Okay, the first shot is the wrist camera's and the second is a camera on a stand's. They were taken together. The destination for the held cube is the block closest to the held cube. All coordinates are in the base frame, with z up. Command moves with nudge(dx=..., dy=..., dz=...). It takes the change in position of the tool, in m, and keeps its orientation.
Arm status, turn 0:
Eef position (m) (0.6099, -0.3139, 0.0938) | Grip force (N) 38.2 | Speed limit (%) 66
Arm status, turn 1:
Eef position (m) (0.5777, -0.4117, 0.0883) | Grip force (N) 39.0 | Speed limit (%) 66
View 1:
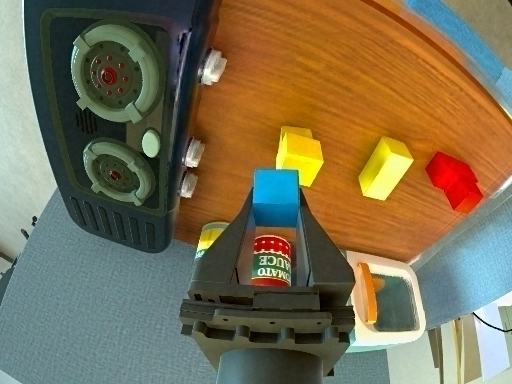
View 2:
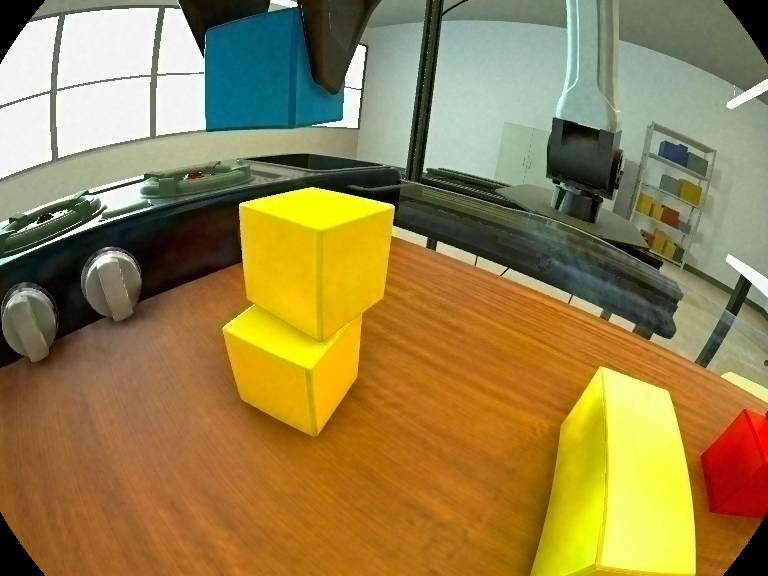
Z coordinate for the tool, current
0.0883 m

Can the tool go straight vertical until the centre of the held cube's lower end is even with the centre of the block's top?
nudge(dx=0.0000, dy=0.0000, dz=-0.0200)
